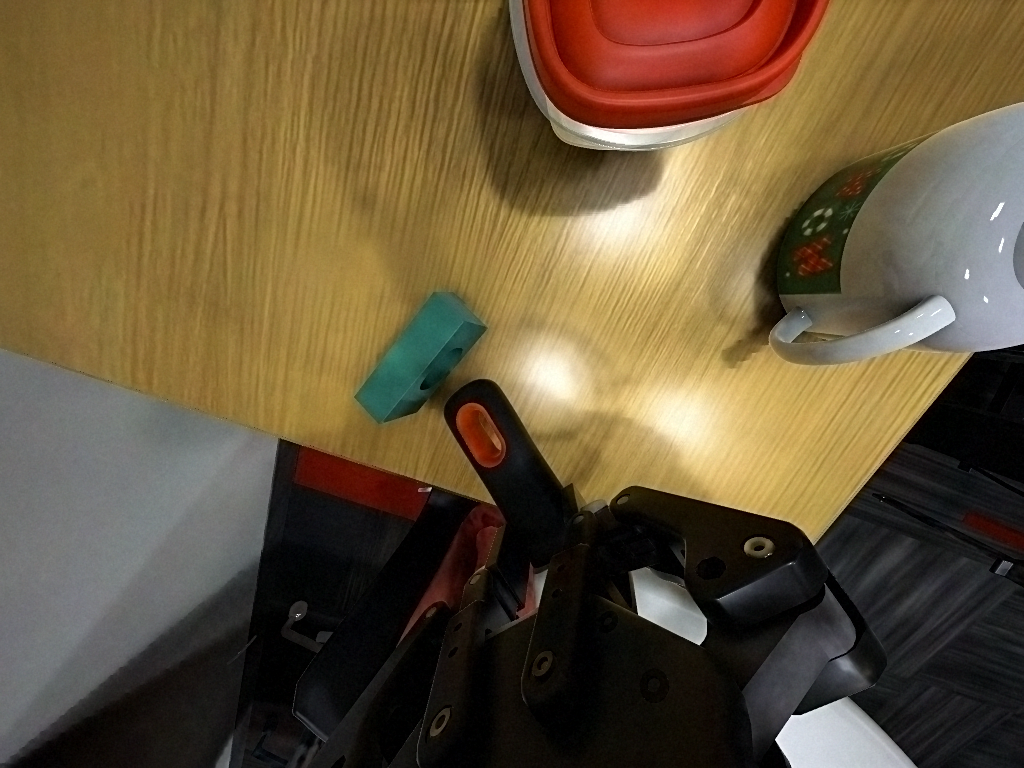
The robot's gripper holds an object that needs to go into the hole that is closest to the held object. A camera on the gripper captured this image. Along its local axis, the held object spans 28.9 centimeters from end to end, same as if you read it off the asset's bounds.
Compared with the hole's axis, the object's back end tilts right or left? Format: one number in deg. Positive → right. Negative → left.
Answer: -11
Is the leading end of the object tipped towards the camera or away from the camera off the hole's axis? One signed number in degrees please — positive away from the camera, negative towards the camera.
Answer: 0
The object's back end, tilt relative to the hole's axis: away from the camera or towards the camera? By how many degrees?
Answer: 0 degrees
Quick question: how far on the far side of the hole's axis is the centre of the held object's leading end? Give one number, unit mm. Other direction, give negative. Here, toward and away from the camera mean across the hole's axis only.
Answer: -20
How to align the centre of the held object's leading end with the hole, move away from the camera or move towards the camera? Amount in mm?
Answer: Away, 20 mm
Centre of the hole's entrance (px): [441, 369]
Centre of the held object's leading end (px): [462, 388]
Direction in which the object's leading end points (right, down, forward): [-0.56, -0.82, 0.14]
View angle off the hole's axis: 72 degrees
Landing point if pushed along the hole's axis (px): [435, 360]
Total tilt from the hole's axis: 11 degrees
